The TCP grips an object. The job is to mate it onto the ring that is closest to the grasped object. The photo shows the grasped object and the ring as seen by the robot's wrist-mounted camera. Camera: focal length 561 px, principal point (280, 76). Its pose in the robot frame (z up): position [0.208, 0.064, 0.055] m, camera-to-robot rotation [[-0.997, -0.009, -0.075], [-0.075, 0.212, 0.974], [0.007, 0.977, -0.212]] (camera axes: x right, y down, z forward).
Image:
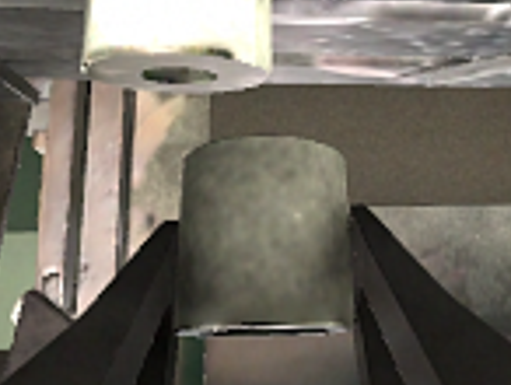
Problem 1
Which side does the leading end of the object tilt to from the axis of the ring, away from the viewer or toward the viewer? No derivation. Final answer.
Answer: away
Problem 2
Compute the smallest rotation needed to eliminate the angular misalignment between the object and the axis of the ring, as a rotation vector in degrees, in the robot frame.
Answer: [-15, 0, 0]
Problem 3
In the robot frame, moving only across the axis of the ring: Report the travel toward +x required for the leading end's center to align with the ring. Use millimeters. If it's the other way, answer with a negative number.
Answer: 18
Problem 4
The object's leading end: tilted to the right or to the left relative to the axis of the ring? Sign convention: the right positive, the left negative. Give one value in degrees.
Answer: 0.7
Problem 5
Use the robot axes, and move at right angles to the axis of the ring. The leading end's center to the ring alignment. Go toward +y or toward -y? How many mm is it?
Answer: Can't tell exactly from this view: probably between 4 mm -y and 10 mm +y. A closer look or another angle would help.
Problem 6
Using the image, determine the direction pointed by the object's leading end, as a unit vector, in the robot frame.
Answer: [0.00, 0.26, -0.97]
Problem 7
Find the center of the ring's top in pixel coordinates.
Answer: (178, 76)
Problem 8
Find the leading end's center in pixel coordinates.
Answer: (263, 162)
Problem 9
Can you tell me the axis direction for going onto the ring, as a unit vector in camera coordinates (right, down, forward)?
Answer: [-0.01, -0.98, 0.21]
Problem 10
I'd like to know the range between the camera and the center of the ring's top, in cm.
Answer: 12.4 cm
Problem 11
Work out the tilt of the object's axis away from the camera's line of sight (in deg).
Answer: 71.3 degrees
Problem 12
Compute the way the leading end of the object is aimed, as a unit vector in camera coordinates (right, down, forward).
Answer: [-0.02, -0.89, 0.46]
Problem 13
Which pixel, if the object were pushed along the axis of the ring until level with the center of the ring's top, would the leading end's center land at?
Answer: (263, 76)
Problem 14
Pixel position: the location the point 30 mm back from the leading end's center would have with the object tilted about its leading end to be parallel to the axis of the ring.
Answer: (263, 313)
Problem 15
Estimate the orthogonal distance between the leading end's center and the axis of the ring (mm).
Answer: 18 mm
